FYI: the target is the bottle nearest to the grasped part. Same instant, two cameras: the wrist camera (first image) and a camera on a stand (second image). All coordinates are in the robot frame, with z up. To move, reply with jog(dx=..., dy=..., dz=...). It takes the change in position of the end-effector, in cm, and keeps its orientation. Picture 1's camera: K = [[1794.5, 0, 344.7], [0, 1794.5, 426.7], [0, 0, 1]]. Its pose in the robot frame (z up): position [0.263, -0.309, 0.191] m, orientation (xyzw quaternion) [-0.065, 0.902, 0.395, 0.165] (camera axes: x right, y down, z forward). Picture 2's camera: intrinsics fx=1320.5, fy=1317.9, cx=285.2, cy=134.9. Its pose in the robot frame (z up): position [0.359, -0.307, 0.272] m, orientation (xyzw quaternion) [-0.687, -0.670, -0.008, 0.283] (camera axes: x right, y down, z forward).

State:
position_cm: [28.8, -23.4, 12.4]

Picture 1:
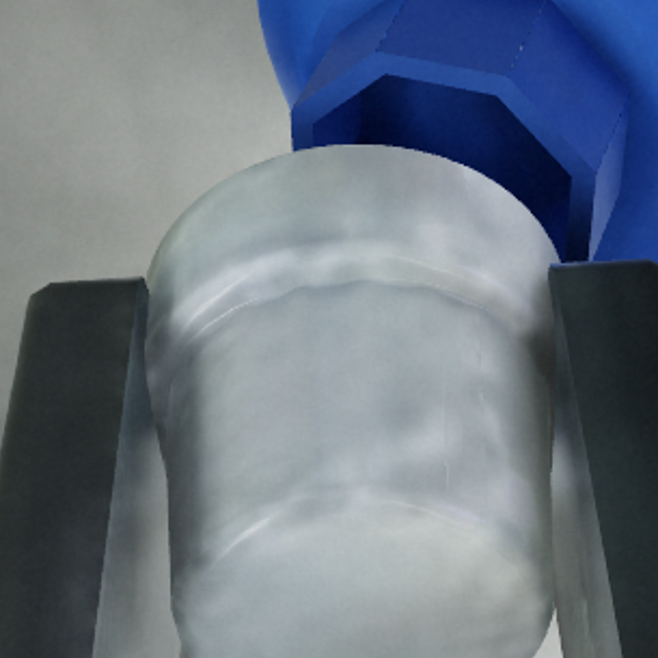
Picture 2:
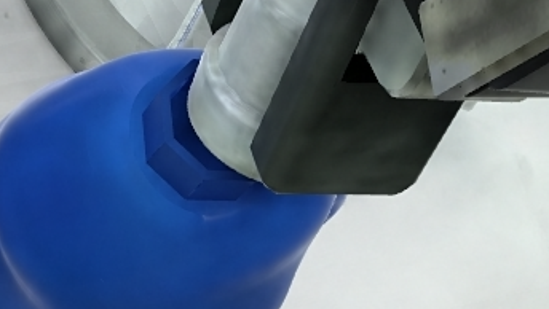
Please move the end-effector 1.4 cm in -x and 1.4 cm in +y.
jog(dx=-1.4, dy=1.4, dz=0.0)
